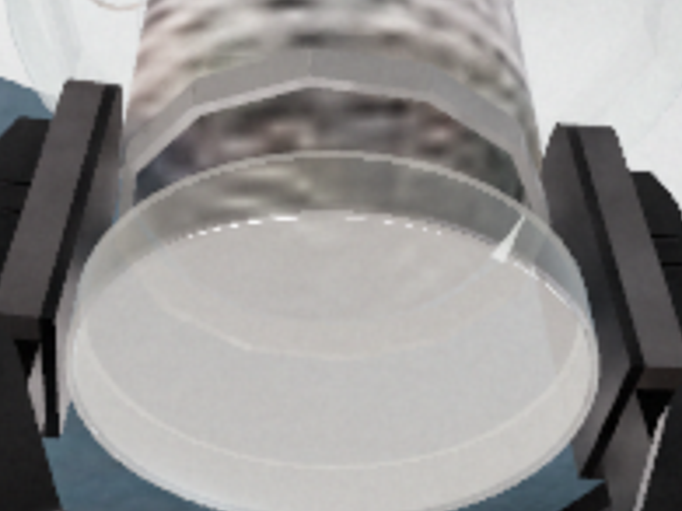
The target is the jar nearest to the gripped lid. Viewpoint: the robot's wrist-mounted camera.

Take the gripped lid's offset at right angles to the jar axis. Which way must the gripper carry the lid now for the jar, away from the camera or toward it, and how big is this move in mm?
Toward the camera, 4 mm.

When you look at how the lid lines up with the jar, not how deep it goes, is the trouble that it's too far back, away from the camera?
Yes

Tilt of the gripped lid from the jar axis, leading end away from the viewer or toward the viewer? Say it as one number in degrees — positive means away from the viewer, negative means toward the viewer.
1.4

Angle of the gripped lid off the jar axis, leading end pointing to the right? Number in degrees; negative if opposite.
0.1

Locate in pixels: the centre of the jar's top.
(330, 235)

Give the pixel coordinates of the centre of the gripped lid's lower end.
(330, 330)

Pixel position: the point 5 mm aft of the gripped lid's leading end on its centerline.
(330, 368)

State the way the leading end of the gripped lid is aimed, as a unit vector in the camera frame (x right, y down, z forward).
[0.02, -0.59, 0.81]

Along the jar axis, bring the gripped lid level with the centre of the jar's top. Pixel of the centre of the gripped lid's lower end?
(330, 258)

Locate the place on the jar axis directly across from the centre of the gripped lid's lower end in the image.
(330, 307)
